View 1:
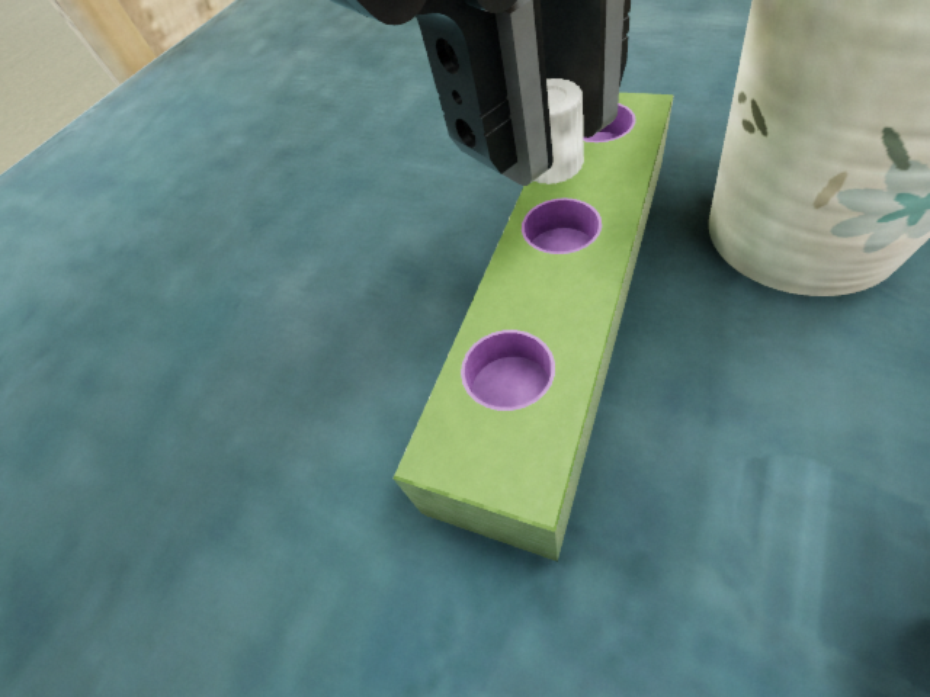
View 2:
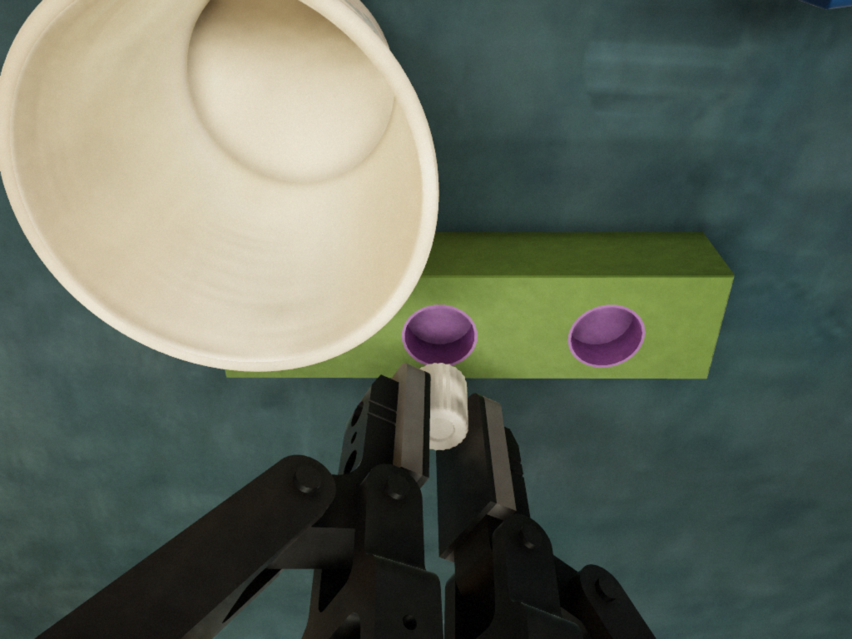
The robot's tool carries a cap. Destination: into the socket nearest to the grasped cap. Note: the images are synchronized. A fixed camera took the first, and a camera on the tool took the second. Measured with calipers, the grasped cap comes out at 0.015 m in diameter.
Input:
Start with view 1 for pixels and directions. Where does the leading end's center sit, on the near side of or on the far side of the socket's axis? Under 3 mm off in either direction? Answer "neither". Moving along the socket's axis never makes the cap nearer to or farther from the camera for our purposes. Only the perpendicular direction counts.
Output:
neither
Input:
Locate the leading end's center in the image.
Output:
[552, 164]
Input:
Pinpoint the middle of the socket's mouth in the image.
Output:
[561, 225]
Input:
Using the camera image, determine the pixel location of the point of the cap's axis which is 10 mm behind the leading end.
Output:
[550, 128]
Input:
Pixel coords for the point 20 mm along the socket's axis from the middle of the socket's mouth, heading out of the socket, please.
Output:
[560, 163]
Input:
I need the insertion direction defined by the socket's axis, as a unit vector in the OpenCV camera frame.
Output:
[0.16, 0.55, 0.82]
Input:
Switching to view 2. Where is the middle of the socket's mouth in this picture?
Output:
[439, 336]
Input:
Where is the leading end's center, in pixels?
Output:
[438, 384]
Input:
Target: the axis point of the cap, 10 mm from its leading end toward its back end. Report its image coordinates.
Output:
[438, 409]
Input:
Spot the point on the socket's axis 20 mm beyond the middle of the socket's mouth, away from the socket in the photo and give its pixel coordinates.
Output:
[439, 379]
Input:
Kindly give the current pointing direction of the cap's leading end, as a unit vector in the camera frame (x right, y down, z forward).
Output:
[0.00, -0.55, 0.84]
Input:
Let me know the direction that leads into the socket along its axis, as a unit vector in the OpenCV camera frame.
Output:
[0.02, -0.54, 0.84]
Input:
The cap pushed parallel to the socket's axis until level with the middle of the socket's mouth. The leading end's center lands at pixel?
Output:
[438, 342]
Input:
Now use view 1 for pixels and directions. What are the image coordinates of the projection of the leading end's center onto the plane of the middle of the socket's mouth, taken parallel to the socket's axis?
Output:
[553, 223]
